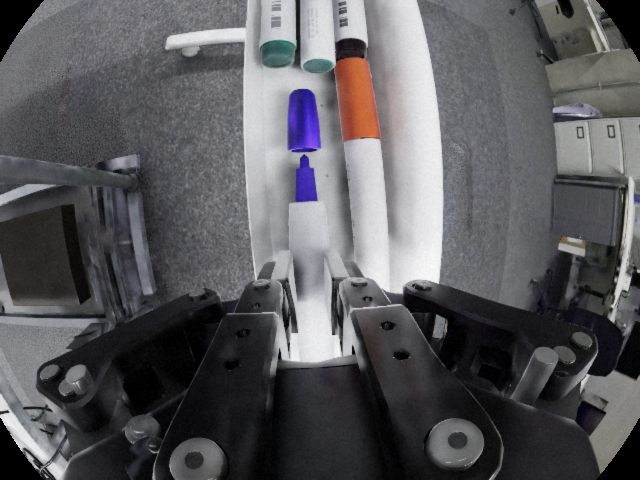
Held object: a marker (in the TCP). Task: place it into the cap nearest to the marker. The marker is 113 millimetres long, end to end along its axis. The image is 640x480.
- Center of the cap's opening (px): (304, 150)
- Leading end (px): (304, 153)
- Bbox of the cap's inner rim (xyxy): [291, 148, 317, 152]
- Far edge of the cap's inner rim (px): (304, 152)
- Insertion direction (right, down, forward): [-0.05, -0.98, -0.20]
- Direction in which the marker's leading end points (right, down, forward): [-0.06, -0.99, -0.10]
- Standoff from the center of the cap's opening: 1.6 mm
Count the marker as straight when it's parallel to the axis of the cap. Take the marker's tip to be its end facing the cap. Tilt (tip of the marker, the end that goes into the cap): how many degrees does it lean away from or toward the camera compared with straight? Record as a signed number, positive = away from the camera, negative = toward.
6°
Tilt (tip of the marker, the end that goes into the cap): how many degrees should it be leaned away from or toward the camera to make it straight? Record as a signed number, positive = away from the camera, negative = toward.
-6°
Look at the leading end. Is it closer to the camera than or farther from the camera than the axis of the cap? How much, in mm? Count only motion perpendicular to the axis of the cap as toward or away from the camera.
Hard to tell from this view: probably between 7.0 mm closer and 6.0 mm farther. A closer look or another angle would help.
